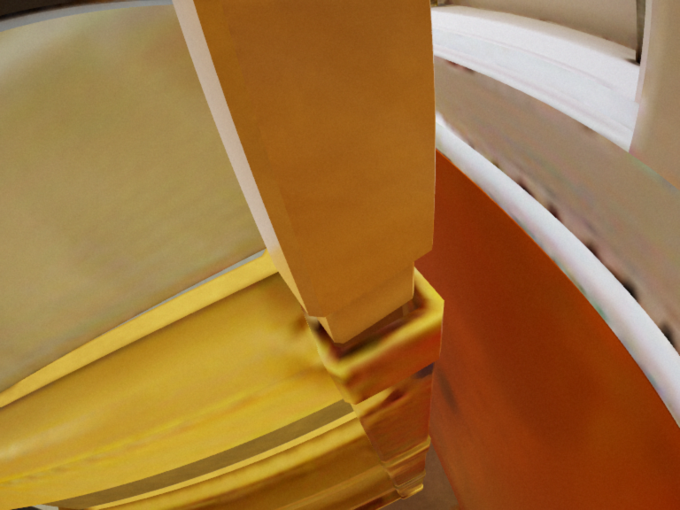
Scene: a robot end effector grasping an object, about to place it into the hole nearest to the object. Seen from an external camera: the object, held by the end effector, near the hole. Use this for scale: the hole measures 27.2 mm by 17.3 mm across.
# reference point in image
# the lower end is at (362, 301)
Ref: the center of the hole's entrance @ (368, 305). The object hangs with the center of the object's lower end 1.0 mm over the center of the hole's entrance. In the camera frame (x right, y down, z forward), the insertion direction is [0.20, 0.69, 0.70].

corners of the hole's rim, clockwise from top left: (312, 305), (394, 265), (427, 303), (336, 351)
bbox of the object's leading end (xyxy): [308, 261, 417, 347]
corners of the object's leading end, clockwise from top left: (308, 306), (382, 261), (417, 294), (338, 347)
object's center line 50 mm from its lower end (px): (330, 135)
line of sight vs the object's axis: 35 deg
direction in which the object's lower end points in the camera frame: [0.16, 0.67, 0.73]
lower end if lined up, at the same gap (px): (367, 303)
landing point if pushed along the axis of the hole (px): (362, 303)
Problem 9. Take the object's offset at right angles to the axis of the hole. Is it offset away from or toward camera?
Away
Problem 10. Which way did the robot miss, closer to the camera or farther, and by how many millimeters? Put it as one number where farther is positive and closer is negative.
+1.2 mm
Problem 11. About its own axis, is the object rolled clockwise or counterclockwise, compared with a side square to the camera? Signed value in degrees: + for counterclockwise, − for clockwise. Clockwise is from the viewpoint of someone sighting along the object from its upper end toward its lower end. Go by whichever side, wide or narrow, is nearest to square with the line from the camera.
+26
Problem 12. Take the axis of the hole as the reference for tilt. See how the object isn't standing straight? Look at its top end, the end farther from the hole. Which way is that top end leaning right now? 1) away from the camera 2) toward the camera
2
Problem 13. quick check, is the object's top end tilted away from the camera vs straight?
no
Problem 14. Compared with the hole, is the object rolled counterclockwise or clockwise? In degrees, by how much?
counterclockwise, 7 deg
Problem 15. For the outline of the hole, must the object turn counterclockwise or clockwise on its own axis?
clockwise
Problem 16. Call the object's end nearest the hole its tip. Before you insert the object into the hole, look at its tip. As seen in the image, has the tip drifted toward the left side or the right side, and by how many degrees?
The left side, 2 degrees
